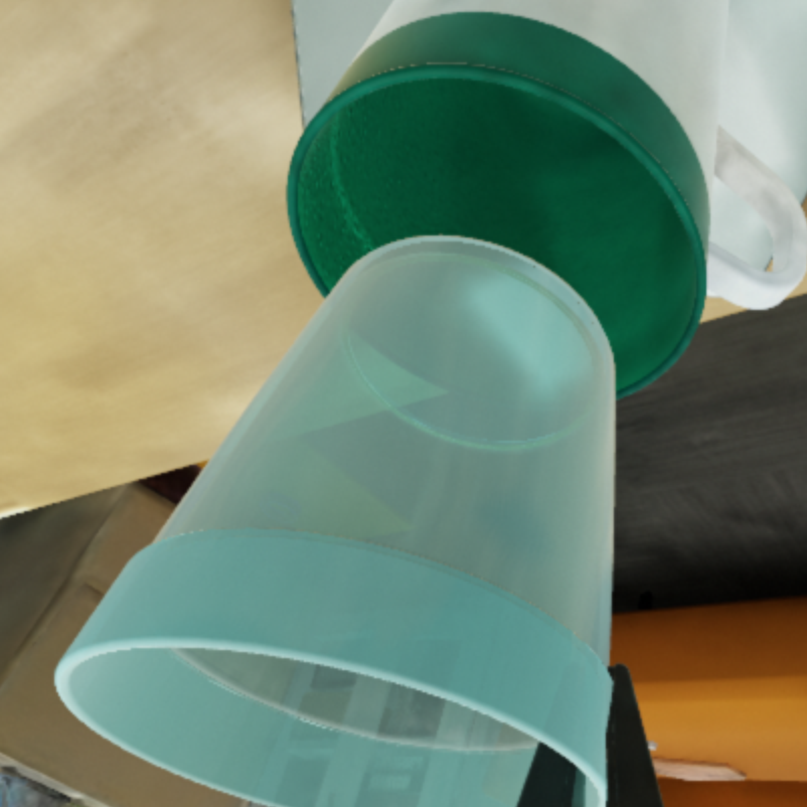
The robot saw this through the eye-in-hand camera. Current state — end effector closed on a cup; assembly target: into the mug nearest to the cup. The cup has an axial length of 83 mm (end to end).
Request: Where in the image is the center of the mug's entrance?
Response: (496,277)

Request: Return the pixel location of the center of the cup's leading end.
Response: (475,353)

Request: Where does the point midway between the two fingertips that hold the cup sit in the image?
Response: (599,691)

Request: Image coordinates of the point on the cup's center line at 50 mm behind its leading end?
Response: (406,569)

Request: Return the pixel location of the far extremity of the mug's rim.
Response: (459,391)

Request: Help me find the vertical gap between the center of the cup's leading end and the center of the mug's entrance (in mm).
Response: 3.2 mm

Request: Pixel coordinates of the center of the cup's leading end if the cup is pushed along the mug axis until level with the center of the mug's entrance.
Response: (479,341)

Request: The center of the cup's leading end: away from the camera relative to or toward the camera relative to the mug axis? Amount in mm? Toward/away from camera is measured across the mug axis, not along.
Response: away, 18.0 mm

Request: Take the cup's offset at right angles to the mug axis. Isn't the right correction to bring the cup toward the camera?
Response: Yes

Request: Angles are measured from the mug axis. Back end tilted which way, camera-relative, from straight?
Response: Toward the camera.

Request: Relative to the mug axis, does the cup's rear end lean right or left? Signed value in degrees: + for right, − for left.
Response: 0
